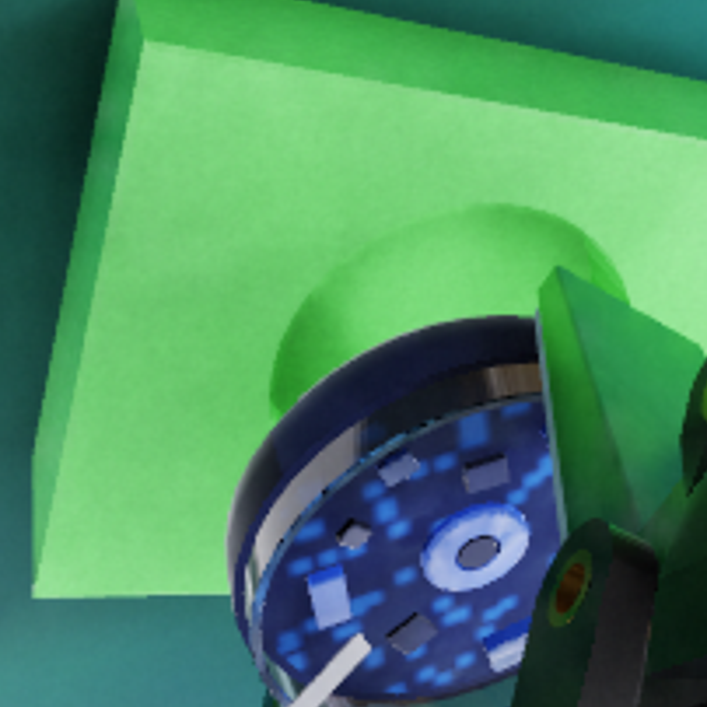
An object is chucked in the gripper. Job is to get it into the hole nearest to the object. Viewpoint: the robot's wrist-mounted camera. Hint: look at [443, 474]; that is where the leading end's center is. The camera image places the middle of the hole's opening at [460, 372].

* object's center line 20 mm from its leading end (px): [489, 577]
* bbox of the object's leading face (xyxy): [238, 308, 625, 617]
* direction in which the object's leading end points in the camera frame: [-0.35, -0.51, 0.79]
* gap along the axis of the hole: 33 mm
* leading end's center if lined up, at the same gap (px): [525, 493]
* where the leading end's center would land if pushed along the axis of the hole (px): [386, 351]
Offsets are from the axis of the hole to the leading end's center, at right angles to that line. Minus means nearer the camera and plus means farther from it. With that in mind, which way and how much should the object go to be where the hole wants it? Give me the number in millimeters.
+12 mm
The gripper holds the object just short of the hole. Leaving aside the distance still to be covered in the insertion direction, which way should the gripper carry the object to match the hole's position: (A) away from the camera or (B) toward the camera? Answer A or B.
A
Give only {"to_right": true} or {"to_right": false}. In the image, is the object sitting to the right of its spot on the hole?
{"to_right": false}
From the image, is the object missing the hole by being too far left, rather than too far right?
Yes
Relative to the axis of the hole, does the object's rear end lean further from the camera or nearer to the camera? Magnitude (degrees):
5° further
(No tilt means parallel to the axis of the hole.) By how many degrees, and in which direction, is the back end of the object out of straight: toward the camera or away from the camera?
5°, away from the camera
